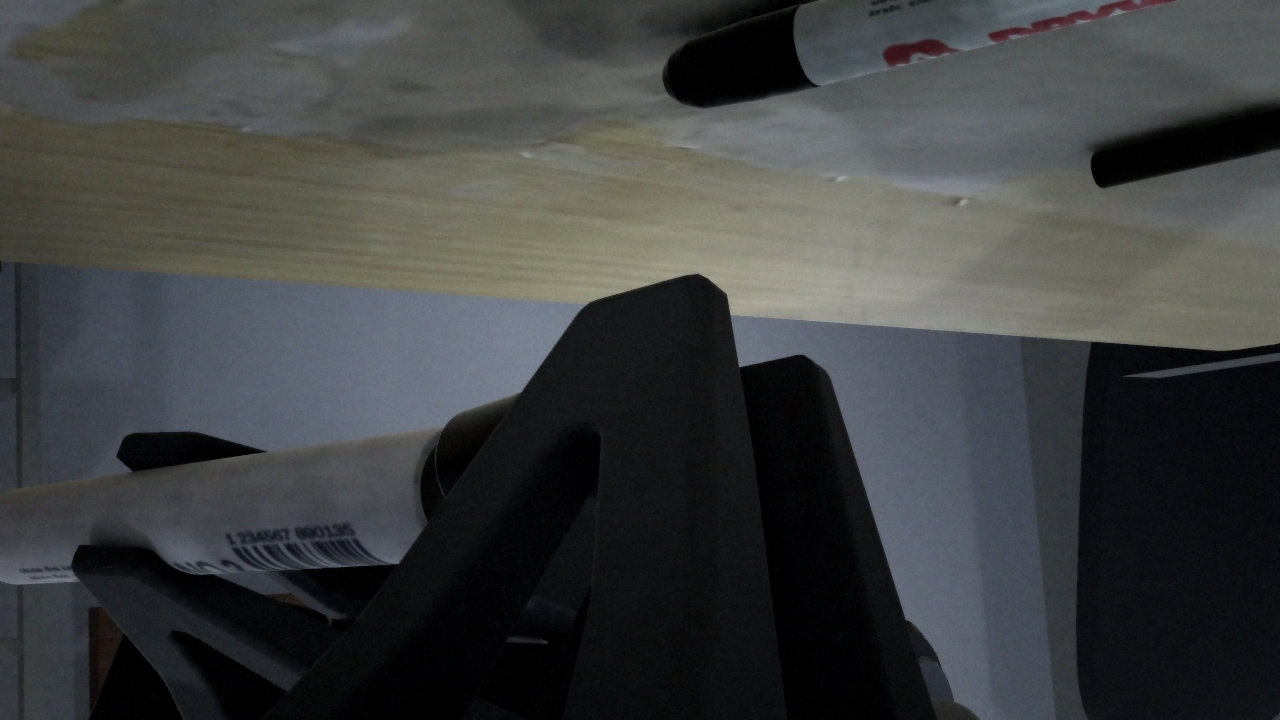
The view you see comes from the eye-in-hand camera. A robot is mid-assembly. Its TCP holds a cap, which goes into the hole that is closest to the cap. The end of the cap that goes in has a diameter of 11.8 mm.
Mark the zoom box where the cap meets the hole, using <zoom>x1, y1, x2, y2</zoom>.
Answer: <zoom>310, 360, 590, 640</zoom>
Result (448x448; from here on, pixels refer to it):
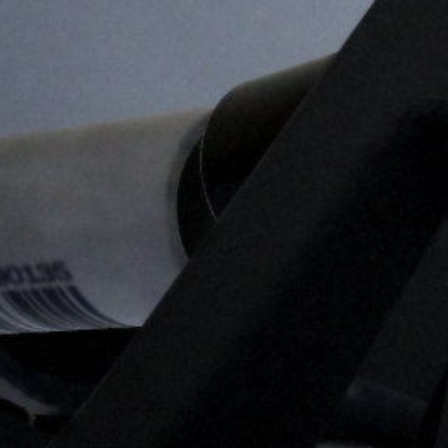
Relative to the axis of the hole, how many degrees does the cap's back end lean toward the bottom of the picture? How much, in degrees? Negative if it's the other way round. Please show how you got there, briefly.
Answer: Leading end at x=269, y=174
10 mm back along its center line: x=381, y=142
If it were straight, that would be at x=383, y=161
The difference has a component of 18.8 px toward the top of the picture
At about 17.03 px/mm, that's 18.8 / 17.03 = 1.1 mm
Its back end leans asin(1.1 / 10) = 6° that way, so its leading end points toward the bottom of the picture
Answer: -6
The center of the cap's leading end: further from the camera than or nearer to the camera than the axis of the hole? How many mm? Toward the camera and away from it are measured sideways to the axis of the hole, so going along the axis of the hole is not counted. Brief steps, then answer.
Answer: Leading end at x=269, y=174, hole at x=251, y=210
Gap along the axis ≈ 6.5 mm
Pushed straight in, it lands at x=201, y=182
Its miss has a component of 47.0 px nearer to the camera
Scale that way ≈ 11.95 px/mm
Offset = 47.0 / 11.95 = 3.9 mm
Answer: 3.9 mm nearer
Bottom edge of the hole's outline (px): x=260, y=304
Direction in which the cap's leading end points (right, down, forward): [-0.73, 0.23, 0.64]
